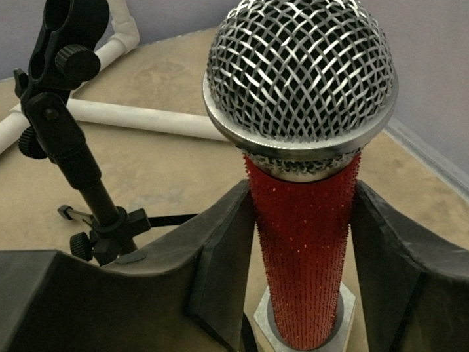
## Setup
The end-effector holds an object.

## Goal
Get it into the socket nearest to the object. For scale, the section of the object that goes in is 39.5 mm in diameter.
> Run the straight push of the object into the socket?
Not yet. Tilt the object's top 6° away from the viewer, pivoting on its leading end. Move the object 7.6 mm away from the viewer. Then guide it straight in.
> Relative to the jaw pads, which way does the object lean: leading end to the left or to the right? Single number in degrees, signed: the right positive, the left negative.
0
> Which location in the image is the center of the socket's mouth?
x=305, y=306
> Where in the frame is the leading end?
x=305, y=316
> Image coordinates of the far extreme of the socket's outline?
x=304, y=274
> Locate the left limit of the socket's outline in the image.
x=273, y=309
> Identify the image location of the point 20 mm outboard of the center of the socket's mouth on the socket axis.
x=305, y=293
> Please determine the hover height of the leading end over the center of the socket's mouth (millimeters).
3.3 mm
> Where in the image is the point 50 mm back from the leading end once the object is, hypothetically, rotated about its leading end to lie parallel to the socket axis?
x=303, y=279
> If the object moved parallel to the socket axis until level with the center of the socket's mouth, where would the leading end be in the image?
x=305, y=318
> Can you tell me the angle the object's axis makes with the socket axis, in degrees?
6°
